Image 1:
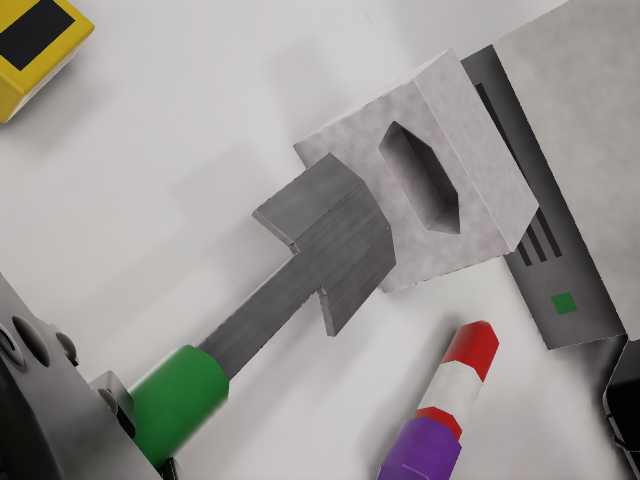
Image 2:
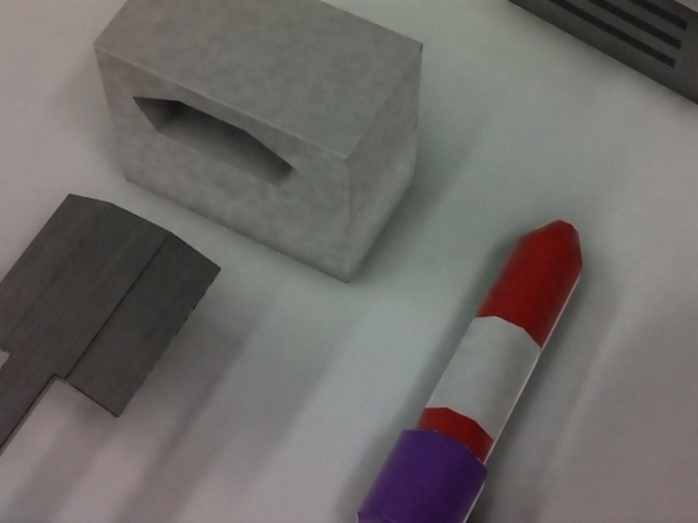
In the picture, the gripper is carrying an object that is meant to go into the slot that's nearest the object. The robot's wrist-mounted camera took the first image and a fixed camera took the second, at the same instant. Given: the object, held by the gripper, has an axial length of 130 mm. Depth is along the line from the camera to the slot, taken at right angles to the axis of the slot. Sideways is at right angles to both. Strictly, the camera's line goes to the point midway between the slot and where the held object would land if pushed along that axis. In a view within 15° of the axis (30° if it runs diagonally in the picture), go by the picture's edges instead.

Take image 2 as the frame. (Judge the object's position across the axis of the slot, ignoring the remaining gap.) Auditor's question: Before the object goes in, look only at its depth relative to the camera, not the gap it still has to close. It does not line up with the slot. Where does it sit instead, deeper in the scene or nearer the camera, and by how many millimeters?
Deeper in the scene, 10.7 mm

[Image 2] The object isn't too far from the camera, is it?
Yes, it is.

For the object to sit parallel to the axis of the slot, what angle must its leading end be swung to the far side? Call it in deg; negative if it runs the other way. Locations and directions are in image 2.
+1

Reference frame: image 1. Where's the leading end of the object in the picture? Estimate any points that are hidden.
[359, 210]

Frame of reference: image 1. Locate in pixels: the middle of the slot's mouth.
[423, 180]

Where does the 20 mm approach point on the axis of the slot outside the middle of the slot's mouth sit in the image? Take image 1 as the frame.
[397, 209]

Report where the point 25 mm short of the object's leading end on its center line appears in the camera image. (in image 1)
[317, 251]

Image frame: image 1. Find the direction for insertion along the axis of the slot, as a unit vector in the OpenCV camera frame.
[0.47, -0.47, 0.75]

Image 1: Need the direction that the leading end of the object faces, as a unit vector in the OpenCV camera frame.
[0.49, -0.46, 0.74]

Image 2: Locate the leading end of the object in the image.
[145, 233]

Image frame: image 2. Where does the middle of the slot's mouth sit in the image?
[214, 138]

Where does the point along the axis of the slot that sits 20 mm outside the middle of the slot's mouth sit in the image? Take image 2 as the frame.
[163, 209]

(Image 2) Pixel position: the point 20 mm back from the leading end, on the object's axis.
[91, 307]

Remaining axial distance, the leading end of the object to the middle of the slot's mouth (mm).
22.1 mm

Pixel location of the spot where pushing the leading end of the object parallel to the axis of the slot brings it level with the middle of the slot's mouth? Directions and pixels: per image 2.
[200, 156]

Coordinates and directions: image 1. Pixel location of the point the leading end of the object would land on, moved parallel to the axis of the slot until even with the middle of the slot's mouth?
[390, 179]
